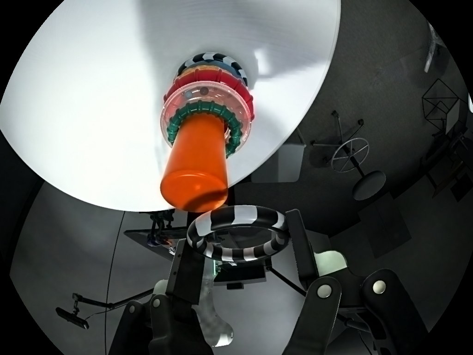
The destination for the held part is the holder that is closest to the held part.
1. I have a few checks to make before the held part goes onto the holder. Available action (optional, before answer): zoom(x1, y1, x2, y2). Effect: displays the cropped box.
zoom(120, 80, 380, 340)
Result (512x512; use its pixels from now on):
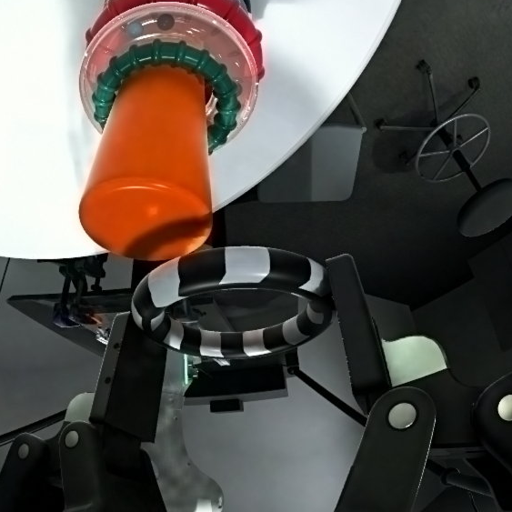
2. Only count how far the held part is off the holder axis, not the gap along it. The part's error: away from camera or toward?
Away from the camera.
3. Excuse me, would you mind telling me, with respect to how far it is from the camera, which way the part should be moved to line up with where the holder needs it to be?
Nearer the camera
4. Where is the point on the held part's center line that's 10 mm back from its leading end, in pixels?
[236, 330]
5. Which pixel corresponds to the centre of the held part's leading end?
[234, 299]
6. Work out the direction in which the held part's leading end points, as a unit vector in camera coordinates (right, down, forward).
[-0.04, -0.69, 0.72]
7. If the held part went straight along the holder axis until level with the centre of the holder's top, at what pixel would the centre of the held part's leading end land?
[230, 252]
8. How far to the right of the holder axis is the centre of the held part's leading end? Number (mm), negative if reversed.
27
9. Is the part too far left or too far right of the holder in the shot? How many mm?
Right, 27 mm
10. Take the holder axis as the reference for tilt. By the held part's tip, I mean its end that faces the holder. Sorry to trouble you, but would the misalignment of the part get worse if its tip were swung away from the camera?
Yes
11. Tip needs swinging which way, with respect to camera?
Toward the camera.
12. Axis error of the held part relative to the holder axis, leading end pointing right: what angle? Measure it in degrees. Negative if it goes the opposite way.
1.9
